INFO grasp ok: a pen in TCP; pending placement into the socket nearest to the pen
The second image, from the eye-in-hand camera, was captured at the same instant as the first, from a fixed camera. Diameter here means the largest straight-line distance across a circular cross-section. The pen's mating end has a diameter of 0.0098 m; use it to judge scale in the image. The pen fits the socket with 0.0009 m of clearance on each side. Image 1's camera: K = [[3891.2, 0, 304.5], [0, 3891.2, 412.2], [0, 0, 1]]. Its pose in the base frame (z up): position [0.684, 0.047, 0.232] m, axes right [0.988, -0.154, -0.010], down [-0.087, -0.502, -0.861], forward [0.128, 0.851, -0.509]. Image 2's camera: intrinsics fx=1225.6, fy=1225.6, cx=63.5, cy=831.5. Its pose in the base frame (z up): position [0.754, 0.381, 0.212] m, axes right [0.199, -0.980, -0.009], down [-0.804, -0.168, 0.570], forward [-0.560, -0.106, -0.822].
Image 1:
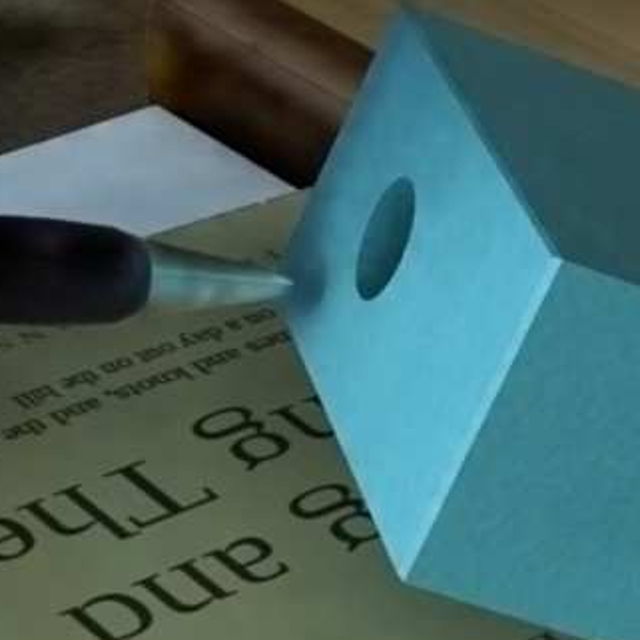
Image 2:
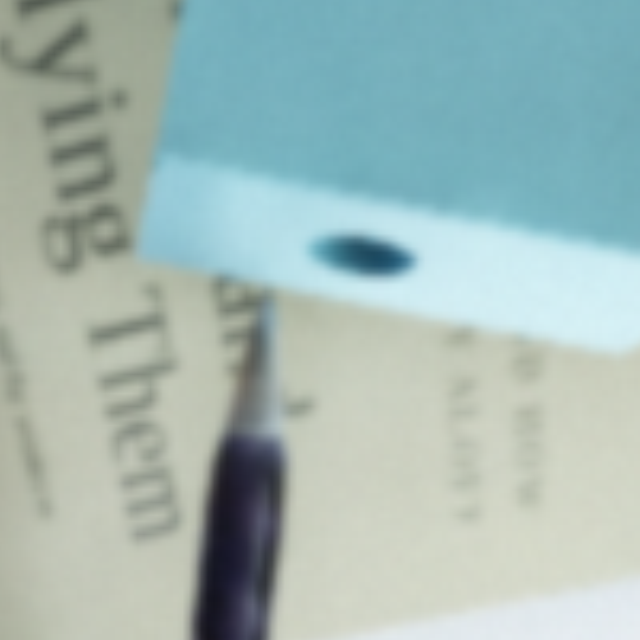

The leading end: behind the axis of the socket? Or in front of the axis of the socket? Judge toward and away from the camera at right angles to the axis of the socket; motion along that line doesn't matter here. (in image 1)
Behind
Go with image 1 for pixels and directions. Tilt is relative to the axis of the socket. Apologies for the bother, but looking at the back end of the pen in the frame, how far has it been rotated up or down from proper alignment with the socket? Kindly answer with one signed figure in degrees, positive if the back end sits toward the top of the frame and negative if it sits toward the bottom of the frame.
-15°
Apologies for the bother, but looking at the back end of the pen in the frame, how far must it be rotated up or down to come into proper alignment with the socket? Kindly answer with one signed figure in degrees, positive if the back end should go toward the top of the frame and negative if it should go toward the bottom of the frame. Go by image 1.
+15°
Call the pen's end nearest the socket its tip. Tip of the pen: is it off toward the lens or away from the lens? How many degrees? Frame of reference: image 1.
Away from the lens, 3°
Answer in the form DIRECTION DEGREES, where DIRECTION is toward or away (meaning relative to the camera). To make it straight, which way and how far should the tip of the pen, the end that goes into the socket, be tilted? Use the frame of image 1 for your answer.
toward 3
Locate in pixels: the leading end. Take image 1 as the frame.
[295, 285]
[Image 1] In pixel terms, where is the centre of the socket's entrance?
[385, 238]
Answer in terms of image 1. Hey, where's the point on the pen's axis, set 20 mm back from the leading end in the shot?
[85, 274]
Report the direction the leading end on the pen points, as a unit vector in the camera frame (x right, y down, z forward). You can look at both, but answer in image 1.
[0.93, 0.04, 0.35]
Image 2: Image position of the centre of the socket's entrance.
[360, 256]
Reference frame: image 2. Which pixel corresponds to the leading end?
[268, 296]
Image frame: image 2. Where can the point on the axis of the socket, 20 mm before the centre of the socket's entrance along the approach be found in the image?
[320, 448]
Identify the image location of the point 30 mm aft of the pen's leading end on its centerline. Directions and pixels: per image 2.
[239, 561]
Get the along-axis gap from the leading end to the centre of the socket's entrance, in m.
0.003 m
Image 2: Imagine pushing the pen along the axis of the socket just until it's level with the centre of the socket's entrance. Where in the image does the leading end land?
[273, 269]
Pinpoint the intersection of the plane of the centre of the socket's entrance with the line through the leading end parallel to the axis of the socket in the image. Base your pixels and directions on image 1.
[324, 295]
